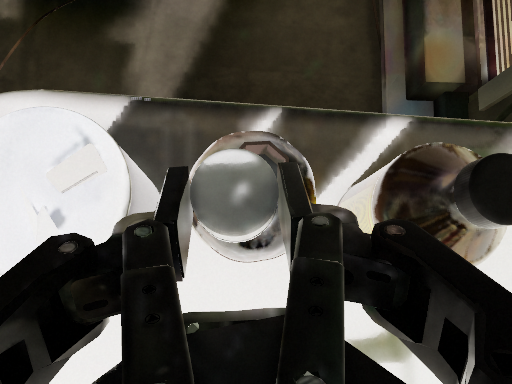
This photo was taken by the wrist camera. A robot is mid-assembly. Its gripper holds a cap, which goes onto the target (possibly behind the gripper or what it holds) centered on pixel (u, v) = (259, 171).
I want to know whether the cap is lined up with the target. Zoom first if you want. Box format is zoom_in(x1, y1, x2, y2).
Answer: zoom_in(150, 120, 350, 320)
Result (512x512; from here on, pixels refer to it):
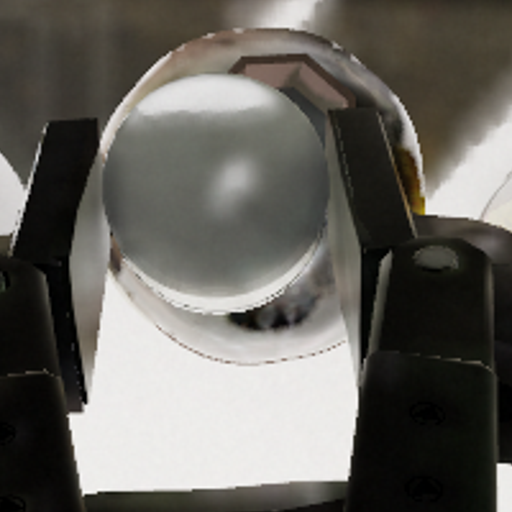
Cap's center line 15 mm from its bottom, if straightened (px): (220, 190)
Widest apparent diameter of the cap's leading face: 214 px
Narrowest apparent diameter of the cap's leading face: 211 px
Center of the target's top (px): (279, 131)
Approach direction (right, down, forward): [-0.05, 0.15, 0.99]
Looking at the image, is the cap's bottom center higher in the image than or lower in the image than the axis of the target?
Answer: Lower
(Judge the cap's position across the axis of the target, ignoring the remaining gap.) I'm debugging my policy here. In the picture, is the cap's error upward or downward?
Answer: Downward
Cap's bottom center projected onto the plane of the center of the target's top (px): (218, 212)
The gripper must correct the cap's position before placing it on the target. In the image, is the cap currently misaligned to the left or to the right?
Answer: To the left
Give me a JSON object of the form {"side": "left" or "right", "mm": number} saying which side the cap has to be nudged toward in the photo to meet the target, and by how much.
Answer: {"side": "right", "mm": 9.1}
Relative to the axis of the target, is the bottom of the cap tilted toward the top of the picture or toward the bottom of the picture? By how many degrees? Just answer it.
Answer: 1° down
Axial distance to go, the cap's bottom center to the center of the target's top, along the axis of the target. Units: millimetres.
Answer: Unclear when looking along the axis: roughly 0 to 14 mm. A side view would settle it.
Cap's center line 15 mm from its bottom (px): (218, 189)
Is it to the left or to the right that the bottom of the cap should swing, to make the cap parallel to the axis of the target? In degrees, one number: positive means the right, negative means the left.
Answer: -1
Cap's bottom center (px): (218, 206)
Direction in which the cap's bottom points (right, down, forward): [-0.04, 0.16, 0.99]
